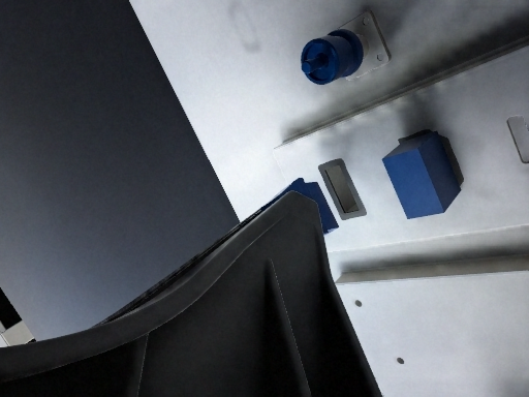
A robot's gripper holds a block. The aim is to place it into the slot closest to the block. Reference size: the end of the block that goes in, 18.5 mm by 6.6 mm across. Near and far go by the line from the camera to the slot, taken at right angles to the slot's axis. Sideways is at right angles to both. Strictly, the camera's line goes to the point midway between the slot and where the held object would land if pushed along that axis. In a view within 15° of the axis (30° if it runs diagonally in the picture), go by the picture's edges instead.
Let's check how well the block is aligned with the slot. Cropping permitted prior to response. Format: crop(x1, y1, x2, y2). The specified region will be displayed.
crop(270, 130, 400, 260)
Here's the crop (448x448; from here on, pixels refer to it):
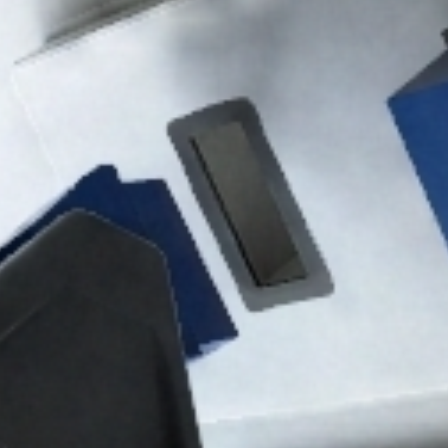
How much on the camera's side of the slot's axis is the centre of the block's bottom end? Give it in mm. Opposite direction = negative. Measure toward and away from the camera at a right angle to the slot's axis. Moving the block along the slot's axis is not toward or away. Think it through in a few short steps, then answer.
Leading end at [179, 270], slot at [248, 206]
Gap along the axis ≈ 14.8 mm
Pushed straight in, it lands at [247, 212]
Its miss has a component of 4.3 px further from the camera
Scale that way ≈ 7.01 px/mm
Offset = 4.3 / 7.01 = 0.6 mm
Final answer: -0.6
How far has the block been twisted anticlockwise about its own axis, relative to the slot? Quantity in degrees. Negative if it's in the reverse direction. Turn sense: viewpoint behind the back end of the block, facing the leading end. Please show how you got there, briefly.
Across its leading end, its midline runs from [142, 192] to [216, 349]
Matched to the slot, that would run from [160, 184] to [198, 356]
So it's rolled about 16° anticlockwise
Final answer: +16
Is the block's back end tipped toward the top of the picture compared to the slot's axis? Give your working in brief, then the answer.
Leading end at [179, 270]
10 mm back along its center line: [121, 279]
If it were straight, that would be at [127, 313]
The difference has a component of 29.8 px toward the top of the picture
At about 9.97 px/mm, that's 29.8 / 9.97 = 3.0 mm
Its back end leans asin(3.0 / 10) = 17° that way, so its leading end points toward the bottom of the picture
Final answer: Yes
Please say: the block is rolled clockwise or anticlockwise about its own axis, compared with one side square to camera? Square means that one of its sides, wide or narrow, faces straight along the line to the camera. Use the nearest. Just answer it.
Anticlockwise
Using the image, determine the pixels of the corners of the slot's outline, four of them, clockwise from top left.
[187, 136], [239, 119], [310, 278], [256, 289]
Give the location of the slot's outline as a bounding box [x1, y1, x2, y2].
[187, 119, 310, 289]
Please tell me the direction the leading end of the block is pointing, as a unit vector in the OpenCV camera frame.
[0.68, -0.08, 0.73]
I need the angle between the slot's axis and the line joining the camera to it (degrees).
39 degrees
